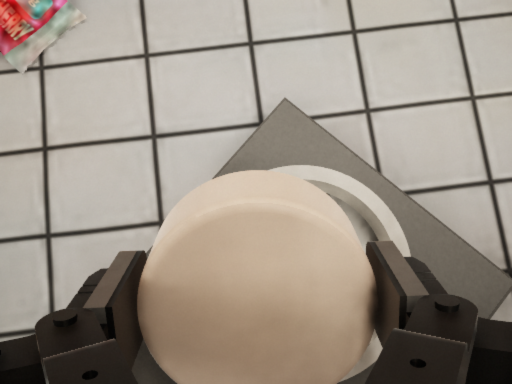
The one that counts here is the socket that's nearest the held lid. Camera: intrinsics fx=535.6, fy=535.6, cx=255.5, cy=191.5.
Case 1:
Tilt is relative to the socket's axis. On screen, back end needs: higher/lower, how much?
Higher, 31°
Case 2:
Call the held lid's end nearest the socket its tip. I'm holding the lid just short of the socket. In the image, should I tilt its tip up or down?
Down
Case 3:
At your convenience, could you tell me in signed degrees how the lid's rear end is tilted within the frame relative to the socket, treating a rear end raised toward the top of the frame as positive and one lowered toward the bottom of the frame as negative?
-31°
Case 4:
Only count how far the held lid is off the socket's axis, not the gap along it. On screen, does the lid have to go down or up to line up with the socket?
Up
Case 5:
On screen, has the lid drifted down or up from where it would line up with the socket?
Down
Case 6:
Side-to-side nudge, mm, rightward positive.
16.2 mm
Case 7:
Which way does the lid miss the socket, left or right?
left
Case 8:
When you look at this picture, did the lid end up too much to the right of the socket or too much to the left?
left
